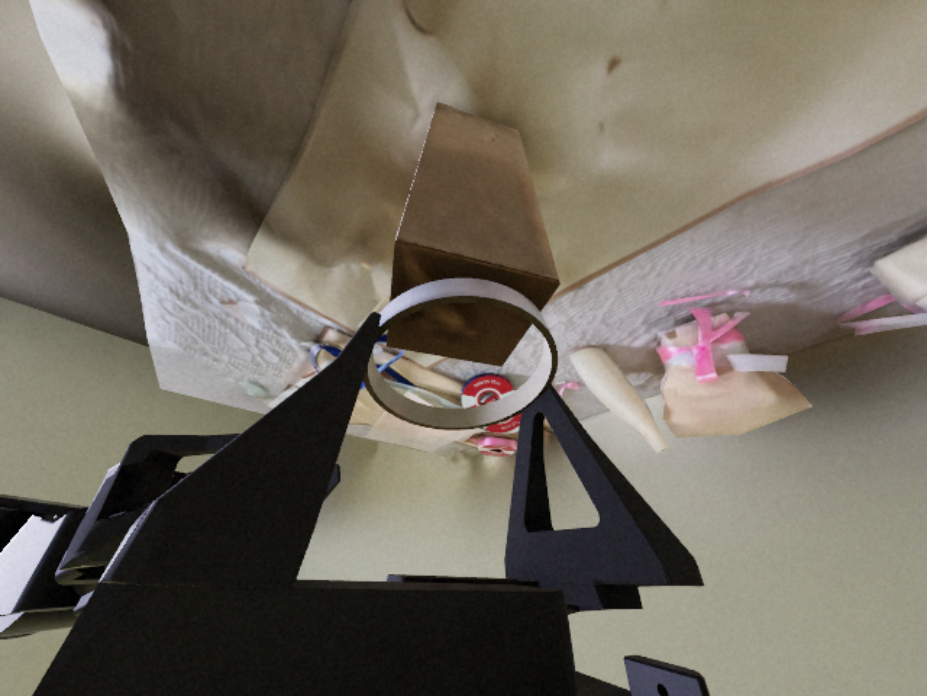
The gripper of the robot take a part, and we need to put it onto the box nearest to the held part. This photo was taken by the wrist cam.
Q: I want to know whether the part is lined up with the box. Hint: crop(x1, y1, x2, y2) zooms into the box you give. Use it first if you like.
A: crop(330, 170, 690, 530)
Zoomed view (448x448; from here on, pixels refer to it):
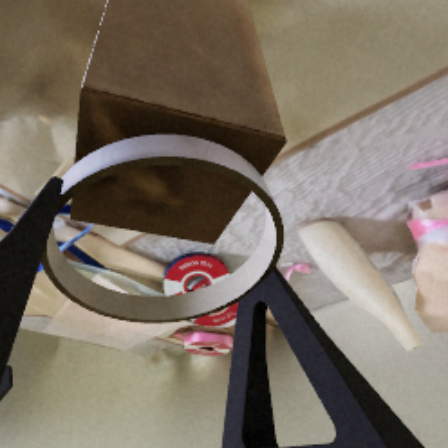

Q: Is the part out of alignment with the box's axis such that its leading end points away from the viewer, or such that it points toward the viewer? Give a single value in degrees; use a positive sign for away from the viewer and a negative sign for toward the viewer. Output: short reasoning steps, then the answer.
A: If it were straight, the part would be seen about 56° from end-on
It's seen about 45° from end-on
Its rear end leans 56 - 45 = 11° toward the viewer, so its leading end points away from the viewer
Answer: 11

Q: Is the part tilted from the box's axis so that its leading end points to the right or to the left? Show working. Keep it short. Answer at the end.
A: Leading end at (161,234)
10 mm back along its center line: (163,255)
If it were straight, that would be at (160,258)
The difference has a component of 2.3 px to the right
At about 2.93 px/mm, that's 2.3 / 2.93 = 0.8 mm
Its rear end leans asin(0.8 / 10) = 5° that way, so its leading end points to the left
Answer: Left

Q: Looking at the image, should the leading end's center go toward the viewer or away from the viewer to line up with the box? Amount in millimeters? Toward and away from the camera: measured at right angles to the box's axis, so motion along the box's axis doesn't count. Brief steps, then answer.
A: Leading end at (161,234), box at (163,186)
Gap along the axis ≈ 13.2 mm
Pushed straight on, it lands at (162,206)
Its miss has a component of 20.2 px away from the viewer
Scale that way ≈ 1.76 px/mm
Offset = 20.2 / 1.76 = 11.5 mm
Answer: Toward, 11.5 mm
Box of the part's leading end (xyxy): [46, 134, 273, 299]
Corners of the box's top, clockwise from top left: (79,90), (288,141), (214,245), (69,220)
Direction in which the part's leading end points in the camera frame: [-0.06, -0.68, 0.73]
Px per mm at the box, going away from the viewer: 1.9
